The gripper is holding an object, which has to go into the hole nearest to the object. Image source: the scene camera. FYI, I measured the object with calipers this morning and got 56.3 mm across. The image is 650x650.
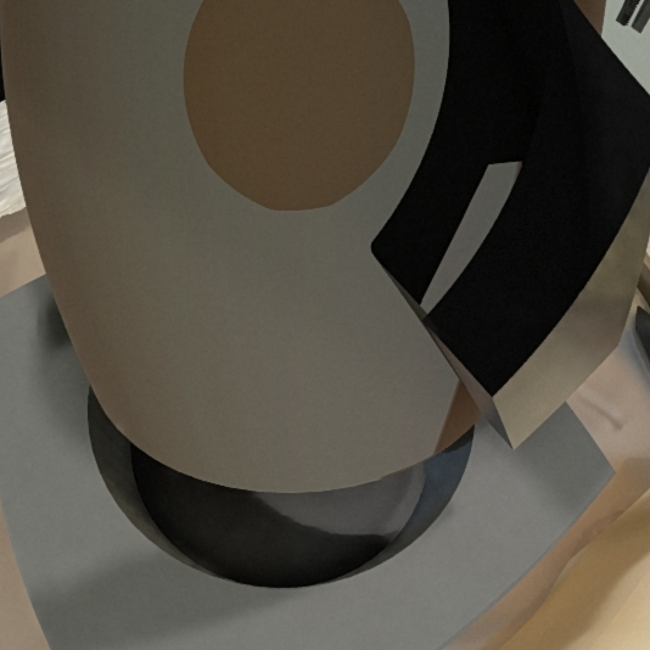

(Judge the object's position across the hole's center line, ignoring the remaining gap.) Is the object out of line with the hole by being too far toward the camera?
No
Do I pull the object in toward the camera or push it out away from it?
Pull it in toward the camera, 6.3 mm.
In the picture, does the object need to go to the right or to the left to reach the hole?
It needs to go to the left.
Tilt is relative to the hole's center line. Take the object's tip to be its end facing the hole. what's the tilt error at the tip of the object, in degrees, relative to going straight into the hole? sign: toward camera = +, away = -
+13°
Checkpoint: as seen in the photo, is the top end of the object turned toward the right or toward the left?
left
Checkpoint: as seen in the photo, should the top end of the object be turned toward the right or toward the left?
right
